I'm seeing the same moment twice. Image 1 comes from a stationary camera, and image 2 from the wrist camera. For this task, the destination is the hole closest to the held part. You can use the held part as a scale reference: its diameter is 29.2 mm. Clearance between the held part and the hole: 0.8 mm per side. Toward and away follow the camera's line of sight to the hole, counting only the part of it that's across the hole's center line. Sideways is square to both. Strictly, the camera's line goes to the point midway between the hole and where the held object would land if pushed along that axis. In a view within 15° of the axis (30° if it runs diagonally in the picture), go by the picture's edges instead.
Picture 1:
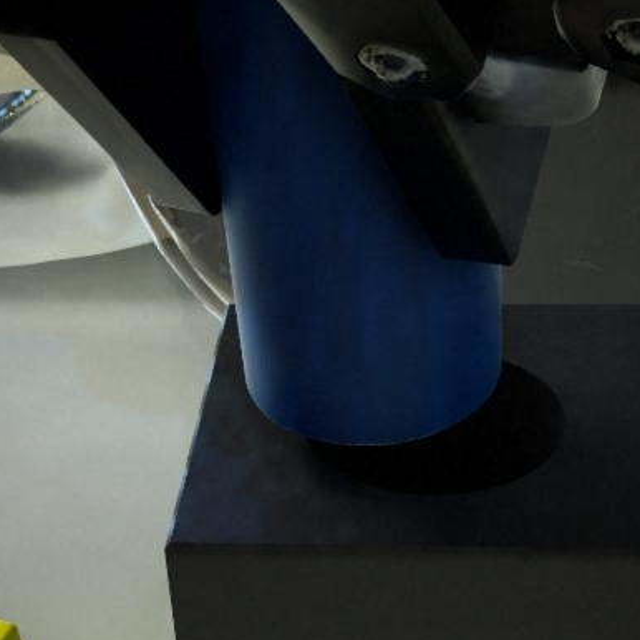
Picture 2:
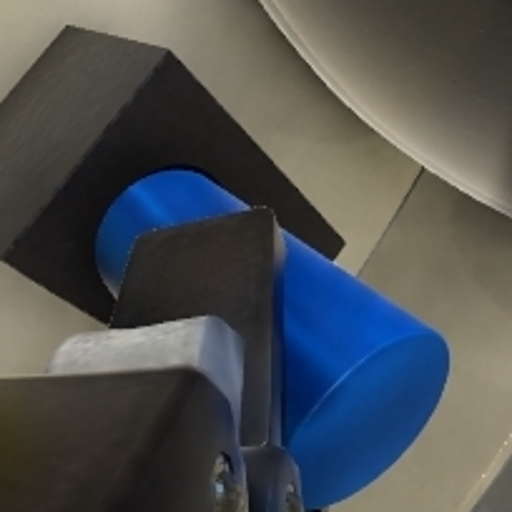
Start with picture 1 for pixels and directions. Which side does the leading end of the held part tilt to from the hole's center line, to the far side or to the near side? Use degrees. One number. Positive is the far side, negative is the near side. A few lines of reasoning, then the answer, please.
If it were straight, the held part would be seen about 59° from end-on
It's seen about 55° from end-on
Its back end leans 59 - 55 = 4° to the near side, so its leading end points to the far side
Answer: 4
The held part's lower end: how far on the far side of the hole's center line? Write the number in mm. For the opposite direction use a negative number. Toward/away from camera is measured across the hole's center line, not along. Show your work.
Picture 1: leading end at (372, 367), hole at (433, 416)
Picture 2: leading end at (163, 238), hole at (170, 233)
Let g be the gap along the axis, d the offset away from picture 1's camera, and s the offset to the right in picture 1
s ≈ -7.0 mm
In picture 1 it looks 5.5 mm out along the axis: 0.83 g + 0.55 d + 0.01 s = 5.5
In picture 2 it looks 1.6 mm across the axis (down is positive): -1.0 d + 0.01 s = 1.6
Solving: g = 7.8 mm, d = -1.7 mm
Answer: -1.7
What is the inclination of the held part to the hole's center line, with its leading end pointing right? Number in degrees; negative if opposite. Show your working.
Leading end at (372, 367)
20 mm back along its center line: (362, 212)
If it were straight, that would be at (369, 206)
The difference has a component of 6.6 px left
At about 9.46 px/mm, that's 6.6 / 9.46 = 0.7 mm
Its back end leans asin(0.7 / 20) = 2° that way, so its leading end points right
Answer: 2
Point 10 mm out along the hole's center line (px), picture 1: (433, 343)
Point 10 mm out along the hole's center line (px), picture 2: (196, 251)
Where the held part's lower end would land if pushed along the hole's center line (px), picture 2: (144, 224)
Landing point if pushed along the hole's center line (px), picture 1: (374, 425)
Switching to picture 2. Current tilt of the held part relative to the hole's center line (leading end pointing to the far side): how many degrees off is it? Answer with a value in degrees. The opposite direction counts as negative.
2
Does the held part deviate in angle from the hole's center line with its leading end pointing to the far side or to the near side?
Far side
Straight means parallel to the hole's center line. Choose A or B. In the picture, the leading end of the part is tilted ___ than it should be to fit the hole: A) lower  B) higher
B
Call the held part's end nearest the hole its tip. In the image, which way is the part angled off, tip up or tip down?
Tip up
